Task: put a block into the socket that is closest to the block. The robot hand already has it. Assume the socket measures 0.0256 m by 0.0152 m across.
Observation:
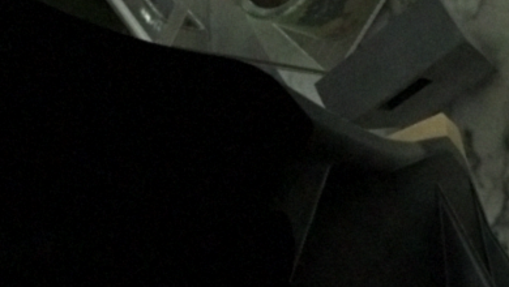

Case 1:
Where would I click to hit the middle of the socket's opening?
(405, 95)
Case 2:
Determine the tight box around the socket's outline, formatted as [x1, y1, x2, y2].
[375, 77, 433, 110]
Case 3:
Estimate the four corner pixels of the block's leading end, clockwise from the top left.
(384, 137), (442, 111), (458, 127), (404, 149)
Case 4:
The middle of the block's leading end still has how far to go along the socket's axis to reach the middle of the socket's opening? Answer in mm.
20.4 mm
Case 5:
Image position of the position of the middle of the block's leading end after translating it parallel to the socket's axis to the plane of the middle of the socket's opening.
(396, 87)
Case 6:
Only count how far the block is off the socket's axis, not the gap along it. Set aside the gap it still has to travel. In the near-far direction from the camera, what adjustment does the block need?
Move it farther from the camera.
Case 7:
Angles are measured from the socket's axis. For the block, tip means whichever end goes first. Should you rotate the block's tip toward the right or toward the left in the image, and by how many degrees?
Toward the left, 16.2°
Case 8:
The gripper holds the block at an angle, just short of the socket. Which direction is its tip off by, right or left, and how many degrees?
Right, 16.2 degrees
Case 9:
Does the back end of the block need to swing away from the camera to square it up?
Yes
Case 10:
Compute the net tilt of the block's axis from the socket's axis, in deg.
27.6°
